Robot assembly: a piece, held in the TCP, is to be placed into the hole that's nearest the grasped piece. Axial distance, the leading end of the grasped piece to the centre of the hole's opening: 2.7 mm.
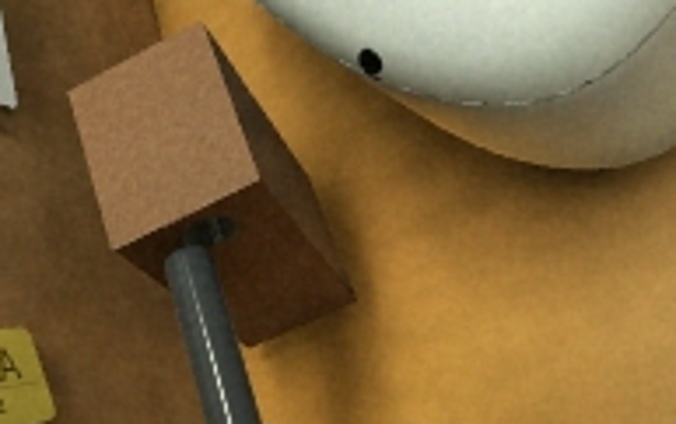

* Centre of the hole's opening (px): (209, 233)
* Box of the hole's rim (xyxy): [183, 217, 235, 247]
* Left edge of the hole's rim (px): (183, 241)
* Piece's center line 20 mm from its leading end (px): (209, 334)
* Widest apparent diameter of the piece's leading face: 49 px
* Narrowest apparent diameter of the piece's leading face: 26 px
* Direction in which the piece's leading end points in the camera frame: [-0.26, -0.85, 0.46]
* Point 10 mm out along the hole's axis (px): (222, 271)
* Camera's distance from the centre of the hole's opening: 20.0 cm
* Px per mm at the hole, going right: 4.6
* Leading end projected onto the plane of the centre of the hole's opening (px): (183, 246)
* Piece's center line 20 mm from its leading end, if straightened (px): (212, 336)
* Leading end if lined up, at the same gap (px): (213, 243)

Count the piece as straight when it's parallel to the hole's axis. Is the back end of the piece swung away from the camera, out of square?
No

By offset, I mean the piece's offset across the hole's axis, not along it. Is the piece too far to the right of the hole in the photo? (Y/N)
N

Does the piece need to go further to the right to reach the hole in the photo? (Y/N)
Y
